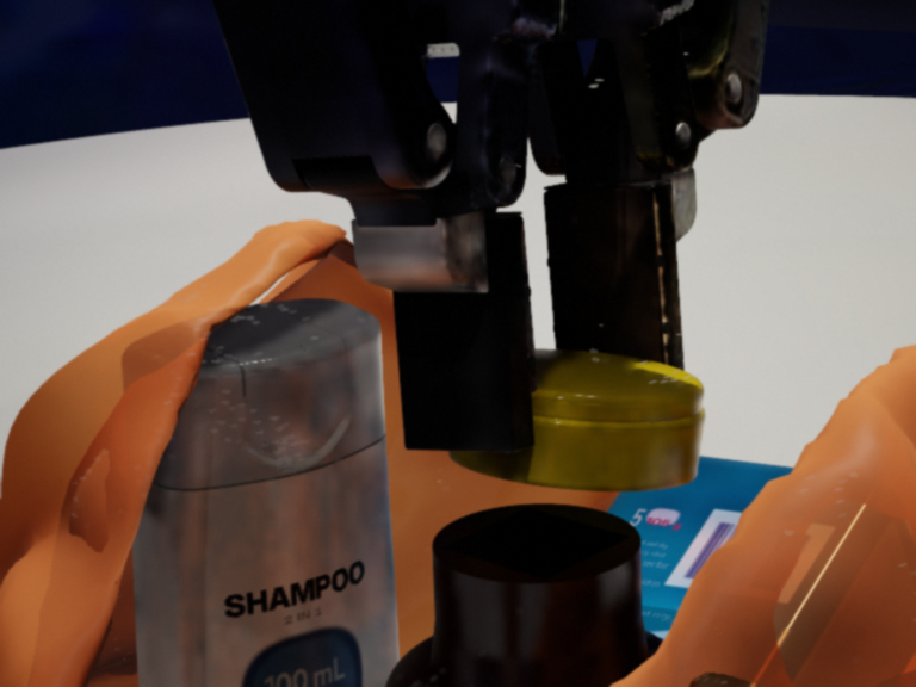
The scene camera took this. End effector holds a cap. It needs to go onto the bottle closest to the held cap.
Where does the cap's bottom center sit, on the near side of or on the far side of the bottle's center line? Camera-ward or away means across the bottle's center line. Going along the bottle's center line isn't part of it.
Far side
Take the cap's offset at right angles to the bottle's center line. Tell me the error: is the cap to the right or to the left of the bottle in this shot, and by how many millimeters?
To the right, 6.1 millimeters
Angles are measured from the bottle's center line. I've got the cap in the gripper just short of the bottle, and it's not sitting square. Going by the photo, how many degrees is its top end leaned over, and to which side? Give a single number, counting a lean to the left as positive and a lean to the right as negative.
-6.2°
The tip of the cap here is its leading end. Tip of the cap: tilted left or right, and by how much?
Left by 6.2°
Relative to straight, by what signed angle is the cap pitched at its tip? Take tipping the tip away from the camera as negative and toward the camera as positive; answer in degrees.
+9.3°
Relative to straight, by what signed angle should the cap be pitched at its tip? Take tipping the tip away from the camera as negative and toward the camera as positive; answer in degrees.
-9.3°
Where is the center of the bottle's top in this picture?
[536, 542]
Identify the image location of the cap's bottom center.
[572, 463]
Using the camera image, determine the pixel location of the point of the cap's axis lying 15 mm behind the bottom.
[580, 371]
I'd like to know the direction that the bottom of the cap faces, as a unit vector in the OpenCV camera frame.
[-0.08, 0.98, 0.18]
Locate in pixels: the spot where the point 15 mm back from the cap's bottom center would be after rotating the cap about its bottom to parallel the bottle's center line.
[570, 375]
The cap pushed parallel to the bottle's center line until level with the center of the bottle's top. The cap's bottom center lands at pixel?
[573, 502]
